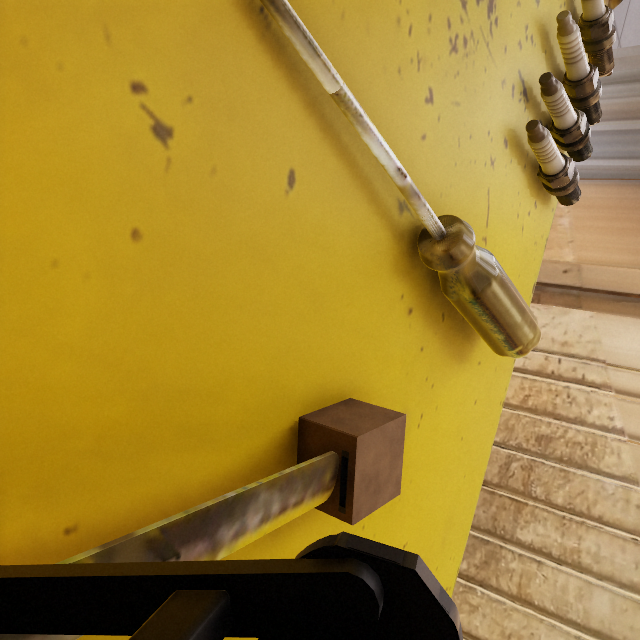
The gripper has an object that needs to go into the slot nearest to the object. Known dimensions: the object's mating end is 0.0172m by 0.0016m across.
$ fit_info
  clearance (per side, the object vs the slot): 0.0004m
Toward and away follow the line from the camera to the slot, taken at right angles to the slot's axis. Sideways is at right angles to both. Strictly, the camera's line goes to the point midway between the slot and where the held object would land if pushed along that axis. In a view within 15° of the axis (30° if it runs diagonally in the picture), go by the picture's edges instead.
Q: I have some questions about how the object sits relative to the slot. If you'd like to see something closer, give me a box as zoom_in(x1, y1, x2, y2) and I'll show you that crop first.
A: zoom_in(140, 360, 380, 600)
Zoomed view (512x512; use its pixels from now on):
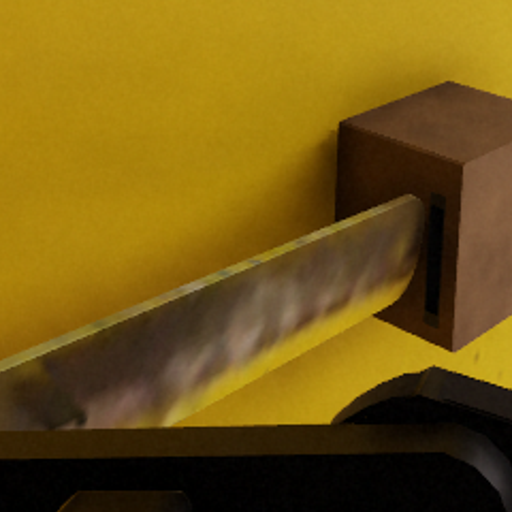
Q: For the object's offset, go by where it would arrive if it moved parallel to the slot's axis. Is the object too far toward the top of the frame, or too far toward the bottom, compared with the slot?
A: Too far toward the top
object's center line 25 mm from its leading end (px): x=332, y=280
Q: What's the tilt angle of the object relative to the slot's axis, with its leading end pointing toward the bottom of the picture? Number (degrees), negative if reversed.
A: +1.1
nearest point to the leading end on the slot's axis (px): x=430, y=262
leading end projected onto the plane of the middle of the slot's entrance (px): x=421, y=238
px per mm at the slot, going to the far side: 4.6
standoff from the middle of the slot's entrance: 1.1 mm
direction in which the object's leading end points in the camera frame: [0.50, 0.00, 0.86]
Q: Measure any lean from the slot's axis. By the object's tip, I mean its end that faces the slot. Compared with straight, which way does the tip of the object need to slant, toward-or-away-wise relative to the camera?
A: Toward the camera
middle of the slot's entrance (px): x=434, y=260
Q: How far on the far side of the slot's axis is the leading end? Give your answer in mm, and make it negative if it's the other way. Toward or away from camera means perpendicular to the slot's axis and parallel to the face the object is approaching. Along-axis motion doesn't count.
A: +0.2
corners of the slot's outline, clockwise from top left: x=431, y=204, x=443, y=209, x=437, y=316, x=425, y=310
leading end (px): x=417, y=240
